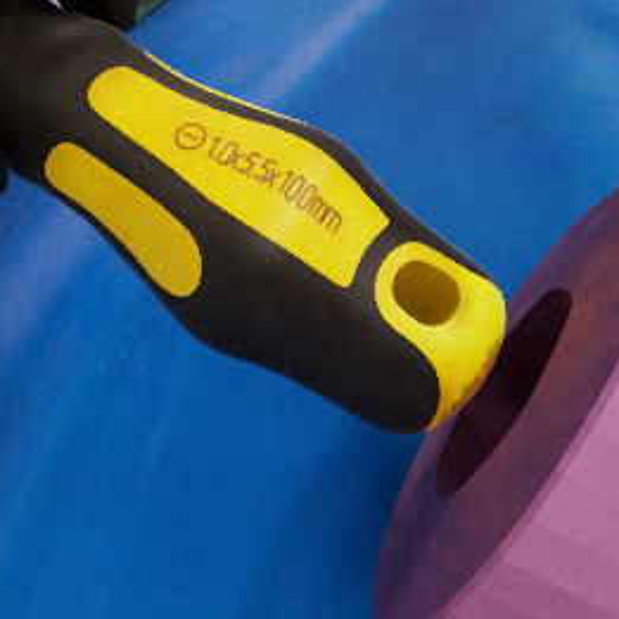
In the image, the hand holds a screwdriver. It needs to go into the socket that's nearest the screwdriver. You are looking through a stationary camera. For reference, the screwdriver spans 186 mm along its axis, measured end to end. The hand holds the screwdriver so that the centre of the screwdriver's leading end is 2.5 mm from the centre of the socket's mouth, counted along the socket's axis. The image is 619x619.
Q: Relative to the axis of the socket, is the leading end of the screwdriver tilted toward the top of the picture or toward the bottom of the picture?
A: Down
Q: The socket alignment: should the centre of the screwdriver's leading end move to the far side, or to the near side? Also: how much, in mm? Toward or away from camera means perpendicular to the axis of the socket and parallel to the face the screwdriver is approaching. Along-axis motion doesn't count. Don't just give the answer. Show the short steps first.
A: Leading end at (473, 378), socket at (497, 388)
Gap along the axis ≈ 2.5 mm
Pushed straight in, it lands at (490, 388)
Its miss has a component of 6.7 px to the far side
Scale that way ≈ 1.65 px/mm
Offset = 6.7 / 1.65 = 4.1 mm
Final answer: Near side, 4.1 mm
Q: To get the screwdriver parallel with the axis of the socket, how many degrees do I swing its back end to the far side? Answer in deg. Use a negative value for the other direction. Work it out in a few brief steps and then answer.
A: Leading end at (473, 378)
50 mm back along its center line: (145, 153)
If it were straight, that would be at (152, 182)
The difference has a component of 26.8 px to the near side
At about 3.11 px/mm, that's 26.8 / 3.11 = 8.6 mm
Its back end leans asin(8.6 / 50) = 10° that way, so its leading end points to the far side
Final answer: 10
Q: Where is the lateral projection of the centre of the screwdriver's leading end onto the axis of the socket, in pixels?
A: (480, 378)
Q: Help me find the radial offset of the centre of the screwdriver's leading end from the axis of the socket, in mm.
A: 4.1 mm
